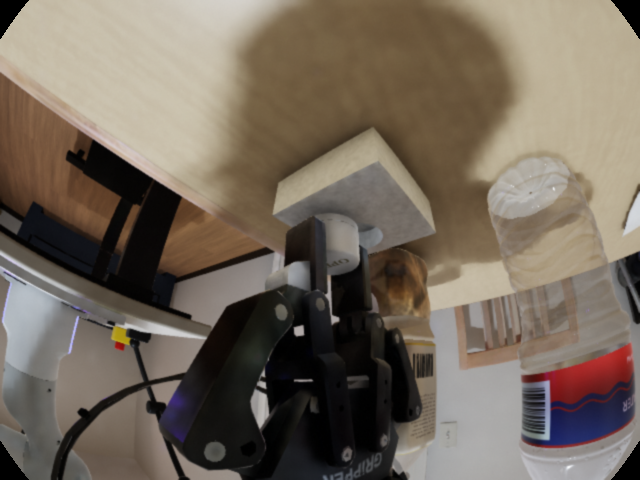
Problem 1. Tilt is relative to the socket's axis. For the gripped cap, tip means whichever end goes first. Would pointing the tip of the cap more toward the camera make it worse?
No
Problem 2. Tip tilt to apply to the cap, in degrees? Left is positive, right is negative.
-3.1°
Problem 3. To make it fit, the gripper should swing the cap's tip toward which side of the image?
Right
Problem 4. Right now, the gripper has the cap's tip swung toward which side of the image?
Left
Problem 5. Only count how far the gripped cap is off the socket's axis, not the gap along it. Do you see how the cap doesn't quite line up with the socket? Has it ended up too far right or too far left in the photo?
It's ended up too far left.
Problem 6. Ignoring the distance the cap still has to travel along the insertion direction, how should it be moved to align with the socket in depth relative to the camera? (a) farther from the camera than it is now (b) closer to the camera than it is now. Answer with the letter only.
a
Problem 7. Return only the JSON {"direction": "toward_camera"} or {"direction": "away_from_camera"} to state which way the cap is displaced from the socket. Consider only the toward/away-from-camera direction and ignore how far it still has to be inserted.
{"direction": "toward_camera"}
